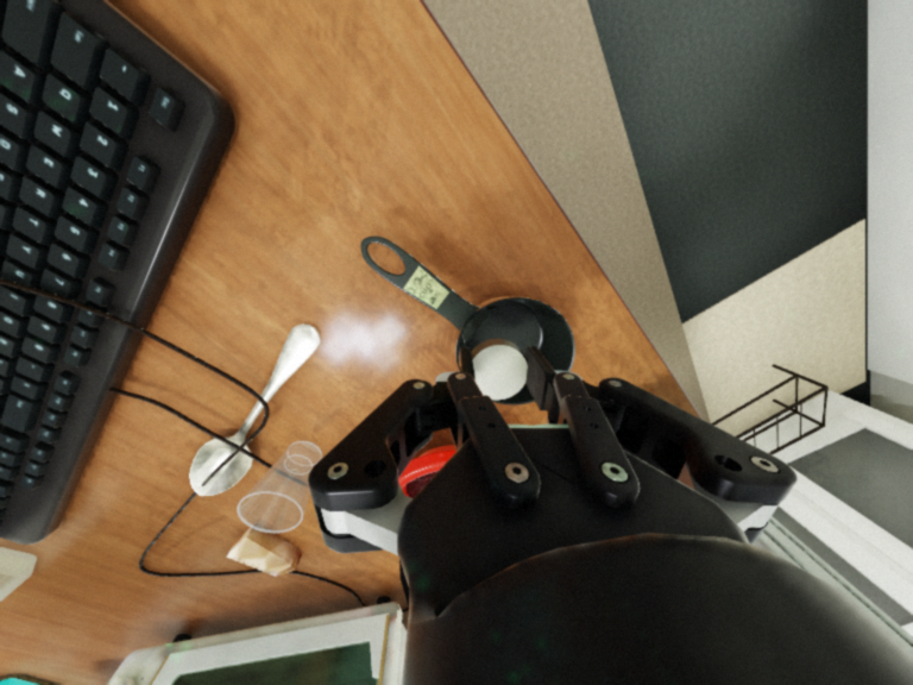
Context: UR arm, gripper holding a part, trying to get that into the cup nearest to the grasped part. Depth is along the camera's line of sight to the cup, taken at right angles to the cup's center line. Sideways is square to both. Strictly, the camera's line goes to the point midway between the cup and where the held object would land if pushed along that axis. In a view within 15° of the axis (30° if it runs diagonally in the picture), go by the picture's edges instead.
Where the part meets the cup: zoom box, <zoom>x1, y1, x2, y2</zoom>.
<zoom>300, 160, 620, 480</zoom>
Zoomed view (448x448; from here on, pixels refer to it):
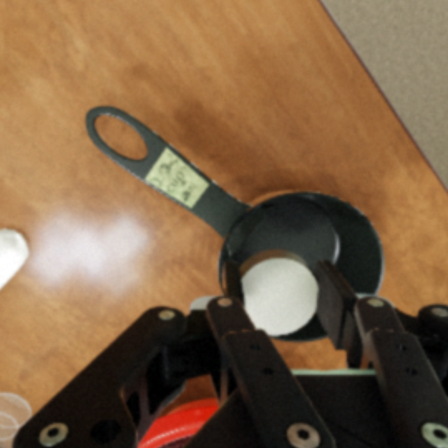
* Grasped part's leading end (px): (273,288)
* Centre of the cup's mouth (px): (303,273)
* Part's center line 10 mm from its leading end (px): (277,297)
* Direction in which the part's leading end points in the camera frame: [-0.02, -0.29, 0.96]
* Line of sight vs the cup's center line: 31°
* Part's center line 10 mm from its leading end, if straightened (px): (278,299)
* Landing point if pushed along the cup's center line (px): (266,271)
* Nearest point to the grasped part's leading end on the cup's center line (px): (314,291)
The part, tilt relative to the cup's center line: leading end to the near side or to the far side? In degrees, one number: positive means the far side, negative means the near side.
7
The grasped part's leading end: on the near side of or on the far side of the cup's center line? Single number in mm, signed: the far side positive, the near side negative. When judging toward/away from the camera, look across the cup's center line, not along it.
-11
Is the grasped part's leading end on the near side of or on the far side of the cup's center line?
Near side
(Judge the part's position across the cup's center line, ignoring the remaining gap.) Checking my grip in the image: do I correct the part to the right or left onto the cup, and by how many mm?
Right, 16 mm
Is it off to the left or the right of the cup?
left
